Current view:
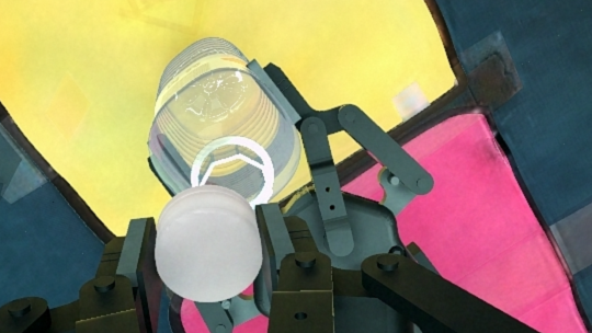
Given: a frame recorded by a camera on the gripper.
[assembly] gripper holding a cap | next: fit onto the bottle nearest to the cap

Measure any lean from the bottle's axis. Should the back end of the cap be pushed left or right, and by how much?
Right, 2°
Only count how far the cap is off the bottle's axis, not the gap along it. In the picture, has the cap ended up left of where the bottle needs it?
Yes
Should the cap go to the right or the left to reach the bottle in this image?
The right
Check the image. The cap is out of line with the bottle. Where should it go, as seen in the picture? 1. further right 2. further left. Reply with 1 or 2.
1
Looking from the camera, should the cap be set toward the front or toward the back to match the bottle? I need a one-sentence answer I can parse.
It should be set toward the front.
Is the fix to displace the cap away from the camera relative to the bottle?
No
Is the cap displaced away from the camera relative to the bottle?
Yes
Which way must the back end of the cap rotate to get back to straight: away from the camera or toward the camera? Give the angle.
Toward the camera, 5°
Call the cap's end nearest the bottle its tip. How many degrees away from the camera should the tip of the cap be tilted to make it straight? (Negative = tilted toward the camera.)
5°
